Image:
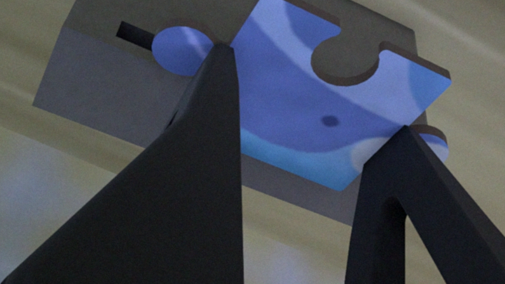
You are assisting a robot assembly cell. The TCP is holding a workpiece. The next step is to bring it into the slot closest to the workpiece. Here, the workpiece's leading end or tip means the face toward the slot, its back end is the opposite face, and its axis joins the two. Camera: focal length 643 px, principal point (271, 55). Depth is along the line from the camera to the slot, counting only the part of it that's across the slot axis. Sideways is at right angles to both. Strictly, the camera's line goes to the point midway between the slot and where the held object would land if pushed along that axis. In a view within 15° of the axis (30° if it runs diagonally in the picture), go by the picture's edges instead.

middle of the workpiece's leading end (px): (262, 156)
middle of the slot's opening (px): (238, 78)
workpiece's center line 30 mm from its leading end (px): (335, 67)
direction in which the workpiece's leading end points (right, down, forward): [-0.47, 0.65, 0.60]
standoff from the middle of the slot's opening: 13.4 mm
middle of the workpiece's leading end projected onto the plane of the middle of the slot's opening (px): (236, 188)
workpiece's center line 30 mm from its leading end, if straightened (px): (333, 68)
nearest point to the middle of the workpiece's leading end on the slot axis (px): (260, 46)

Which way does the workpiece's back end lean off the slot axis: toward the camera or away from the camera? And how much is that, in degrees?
away, 1°

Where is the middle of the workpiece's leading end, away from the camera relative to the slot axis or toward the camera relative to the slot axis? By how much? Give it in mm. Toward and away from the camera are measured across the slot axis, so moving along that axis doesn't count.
toward, 31.0 mm

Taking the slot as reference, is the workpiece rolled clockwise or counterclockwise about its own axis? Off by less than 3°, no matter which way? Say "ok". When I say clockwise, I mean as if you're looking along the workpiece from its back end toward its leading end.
ok
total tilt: 1°
